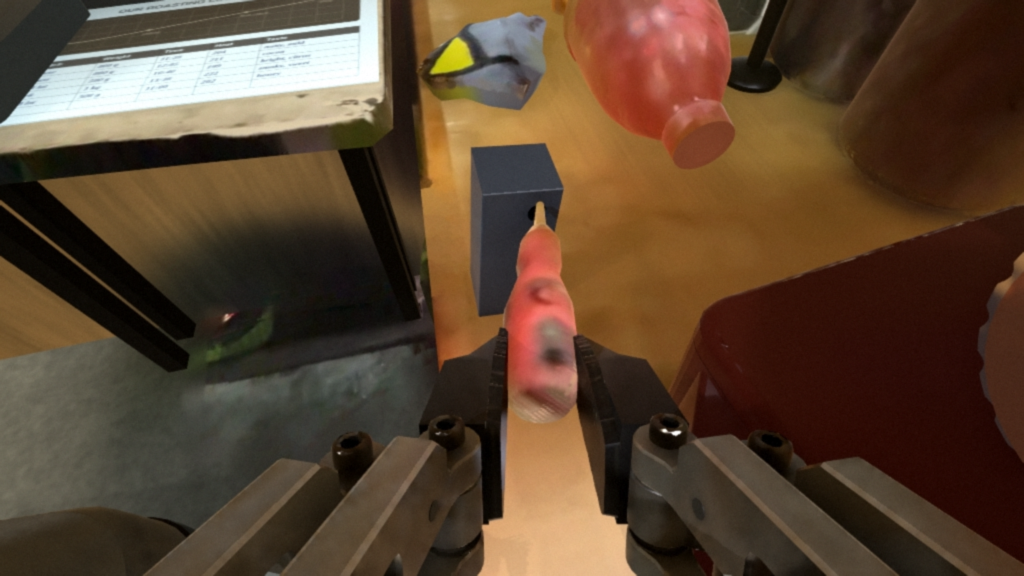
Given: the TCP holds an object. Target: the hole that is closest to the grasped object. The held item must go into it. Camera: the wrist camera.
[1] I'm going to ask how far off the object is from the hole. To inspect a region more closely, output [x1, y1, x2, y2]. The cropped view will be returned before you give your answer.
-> [510, 150, 620, 260]
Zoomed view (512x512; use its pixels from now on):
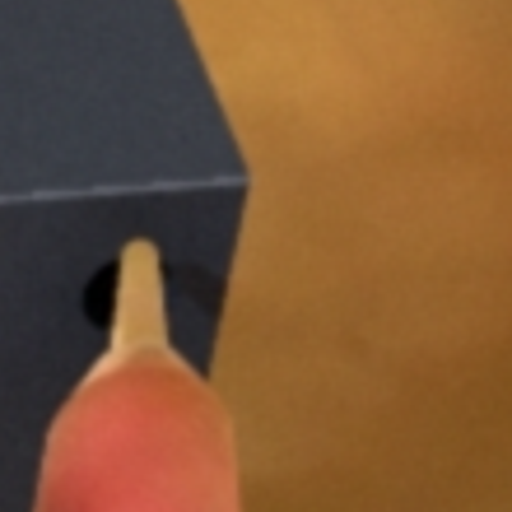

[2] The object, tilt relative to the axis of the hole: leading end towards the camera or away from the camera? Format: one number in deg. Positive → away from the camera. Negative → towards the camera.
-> 12

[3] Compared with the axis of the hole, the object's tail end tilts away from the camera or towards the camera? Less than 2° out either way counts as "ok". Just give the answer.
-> towards

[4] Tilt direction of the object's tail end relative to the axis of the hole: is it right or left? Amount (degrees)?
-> left, 10°

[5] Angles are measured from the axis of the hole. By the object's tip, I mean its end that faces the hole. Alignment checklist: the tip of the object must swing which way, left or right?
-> left

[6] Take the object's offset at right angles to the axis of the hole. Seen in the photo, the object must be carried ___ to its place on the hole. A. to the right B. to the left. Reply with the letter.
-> B

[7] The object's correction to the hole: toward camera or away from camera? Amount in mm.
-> Away from camera, 7.1 mm.

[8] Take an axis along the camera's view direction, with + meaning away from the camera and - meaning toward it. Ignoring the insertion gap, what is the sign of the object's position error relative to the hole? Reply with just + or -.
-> -
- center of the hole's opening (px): (128, 295)
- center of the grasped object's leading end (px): (139, 256)
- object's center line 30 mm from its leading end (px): (145, 481)
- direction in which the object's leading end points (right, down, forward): [0.03, -0.71, 0.71]
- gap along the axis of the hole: 3.0 mm
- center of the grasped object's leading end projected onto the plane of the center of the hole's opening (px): (131, 233)
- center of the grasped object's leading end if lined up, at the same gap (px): (136, 318)
